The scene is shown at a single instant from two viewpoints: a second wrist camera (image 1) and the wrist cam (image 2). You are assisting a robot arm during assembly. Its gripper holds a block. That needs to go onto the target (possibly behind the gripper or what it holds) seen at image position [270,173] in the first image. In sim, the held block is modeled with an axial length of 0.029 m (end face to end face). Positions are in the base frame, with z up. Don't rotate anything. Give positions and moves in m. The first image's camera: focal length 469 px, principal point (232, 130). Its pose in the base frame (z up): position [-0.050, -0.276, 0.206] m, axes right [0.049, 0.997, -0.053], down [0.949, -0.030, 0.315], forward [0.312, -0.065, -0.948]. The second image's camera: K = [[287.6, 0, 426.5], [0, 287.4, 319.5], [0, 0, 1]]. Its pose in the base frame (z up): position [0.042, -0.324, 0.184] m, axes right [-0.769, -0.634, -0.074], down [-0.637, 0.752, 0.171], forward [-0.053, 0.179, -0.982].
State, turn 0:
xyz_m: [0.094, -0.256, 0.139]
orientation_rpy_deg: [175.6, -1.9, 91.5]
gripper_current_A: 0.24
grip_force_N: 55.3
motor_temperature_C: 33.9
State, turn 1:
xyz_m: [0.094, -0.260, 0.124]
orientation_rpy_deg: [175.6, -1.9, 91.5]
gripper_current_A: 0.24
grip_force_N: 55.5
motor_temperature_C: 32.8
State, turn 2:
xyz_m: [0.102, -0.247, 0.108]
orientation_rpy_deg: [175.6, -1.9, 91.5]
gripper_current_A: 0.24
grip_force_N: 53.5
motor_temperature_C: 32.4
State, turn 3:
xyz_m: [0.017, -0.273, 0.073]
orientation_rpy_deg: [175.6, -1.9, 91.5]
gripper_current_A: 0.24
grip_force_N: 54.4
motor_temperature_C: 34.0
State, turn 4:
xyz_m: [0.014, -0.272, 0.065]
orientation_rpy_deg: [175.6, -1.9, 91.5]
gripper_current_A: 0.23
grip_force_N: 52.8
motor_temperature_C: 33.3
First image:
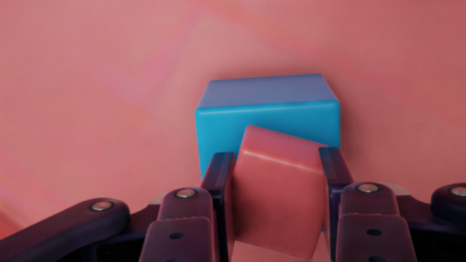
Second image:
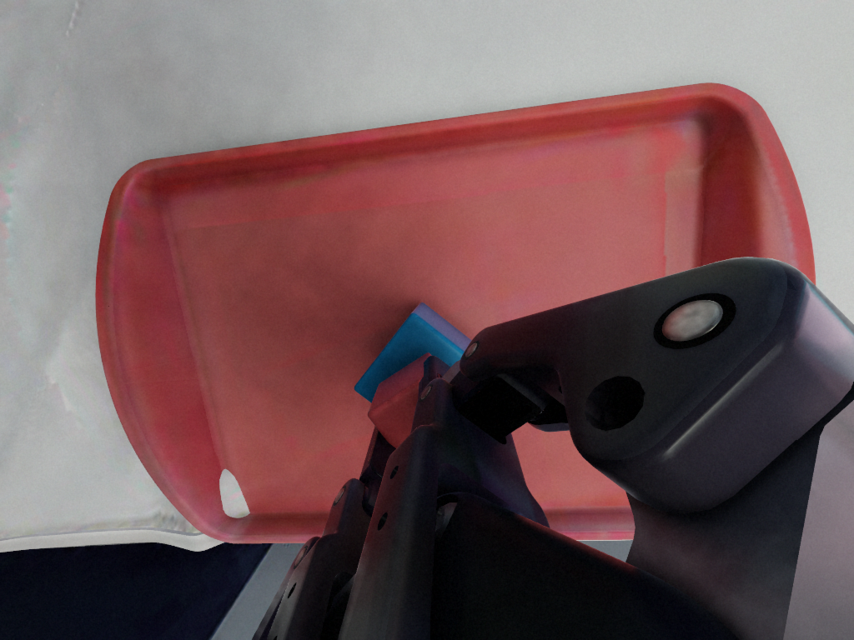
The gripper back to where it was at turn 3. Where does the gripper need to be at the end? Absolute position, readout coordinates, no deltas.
[0.017, -0.273, 0.073]
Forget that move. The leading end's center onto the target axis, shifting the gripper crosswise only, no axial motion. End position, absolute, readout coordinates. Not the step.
[0.015, -0.274, 0.065]
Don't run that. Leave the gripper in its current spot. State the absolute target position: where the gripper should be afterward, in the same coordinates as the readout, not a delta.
[0.014, -0.272, 0.065]
